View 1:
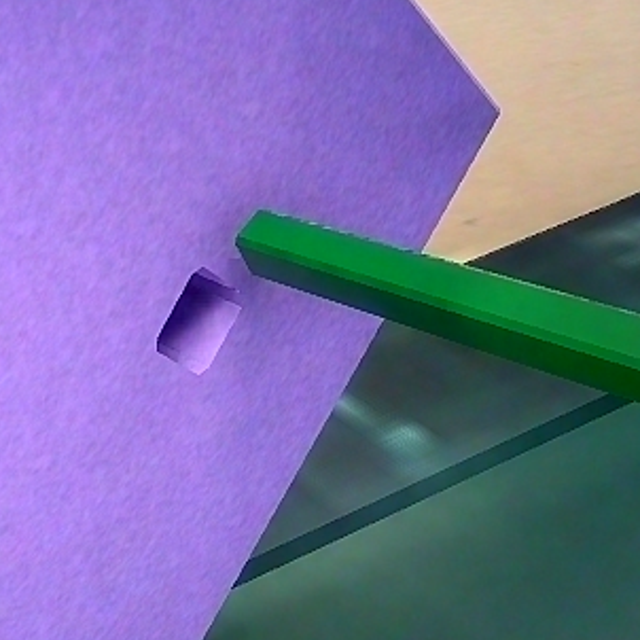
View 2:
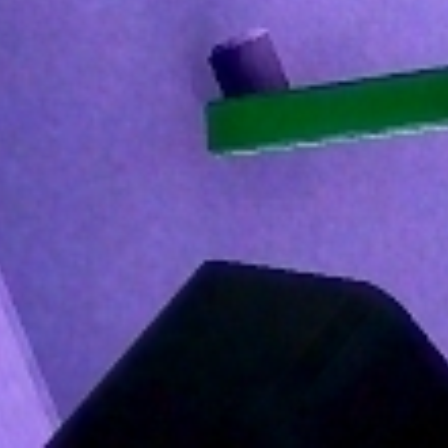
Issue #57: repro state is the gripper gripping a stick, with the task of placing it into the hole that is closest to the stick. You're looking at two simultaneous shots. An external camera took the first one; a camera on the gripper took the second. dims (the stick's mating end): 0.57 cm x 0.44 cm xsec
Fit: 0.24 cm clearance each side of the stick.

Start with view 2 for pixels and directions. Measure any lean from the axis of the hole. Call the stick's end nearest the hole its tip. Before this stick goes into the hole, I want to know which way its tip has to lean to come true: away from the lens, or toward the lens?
Toward the lens

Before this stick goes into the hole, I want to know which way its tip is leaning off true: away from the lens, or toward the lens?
Away from the lens

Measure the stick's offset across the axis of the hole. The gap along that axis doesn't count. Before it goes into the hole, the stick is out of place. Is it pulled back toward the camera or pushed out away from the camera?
Pulled back

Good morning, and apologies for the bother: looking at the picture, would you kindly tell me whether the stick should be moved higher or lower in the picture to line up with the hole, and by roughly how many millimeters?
Higher, by 3.5 mm

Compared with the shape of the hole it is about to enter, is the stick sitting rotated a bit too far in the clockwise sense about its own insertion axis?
Yes

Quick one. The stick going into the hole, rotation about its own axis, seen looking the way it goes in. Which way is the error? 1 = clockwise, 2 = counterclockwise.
1

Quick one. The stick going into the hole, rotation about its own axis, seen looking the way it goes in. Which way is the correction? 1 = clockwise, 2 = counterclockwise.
2

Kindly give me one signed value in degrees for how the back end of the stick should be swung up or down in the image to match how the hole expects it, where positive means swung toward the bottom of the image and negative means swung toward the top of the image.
-8°

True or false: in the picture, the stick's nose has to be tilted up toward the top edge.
False

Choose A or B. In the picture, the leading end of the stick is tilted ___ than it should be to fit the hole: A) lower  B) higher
B
